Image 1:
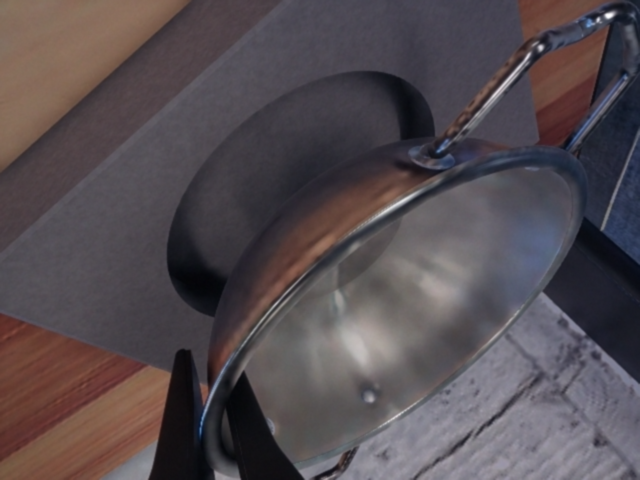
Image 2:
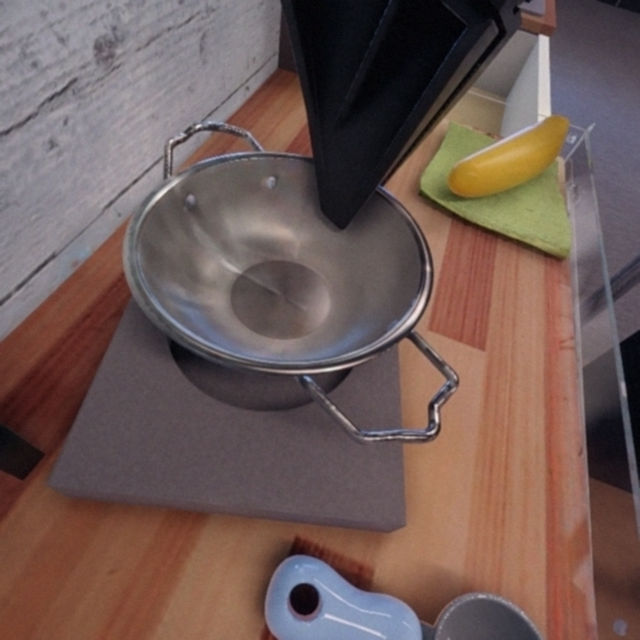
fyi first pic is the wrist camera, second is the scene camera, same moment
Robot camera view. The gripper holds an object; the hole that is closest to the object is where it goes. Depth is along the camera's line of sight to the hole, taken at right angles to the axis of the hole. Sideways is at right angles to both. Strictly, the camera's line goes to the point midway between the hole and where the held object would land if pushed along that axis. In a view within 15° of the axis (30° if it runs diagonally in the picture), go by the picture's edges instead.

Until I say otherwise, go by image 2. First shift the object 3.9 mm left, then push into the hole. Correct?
Yes. It's already straight, so go ahead.
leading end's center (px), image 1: (338, 242)
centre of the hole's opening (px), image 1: (312, 210)
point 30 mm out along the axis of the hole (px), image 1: (381, 291)
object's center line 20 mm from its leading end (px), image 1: (387, 302)
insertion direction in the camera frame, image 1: [-0.54, -0.65, 0.54]
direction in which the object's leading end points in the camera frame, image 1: [-0.53, -0.66, 0.54]
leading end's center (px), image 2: (281, 298)
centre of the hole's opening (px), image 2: (268, 318)
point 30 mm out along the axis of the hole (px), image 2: (273, 270)
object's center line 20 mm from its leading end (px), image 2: (285, 261)
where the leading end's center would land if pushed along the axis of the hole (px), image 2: (278, 319)
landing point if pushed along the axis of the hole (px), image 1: (305, 204)
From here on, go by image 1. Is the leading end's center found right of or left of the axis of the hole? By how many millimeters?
0.4 mm left
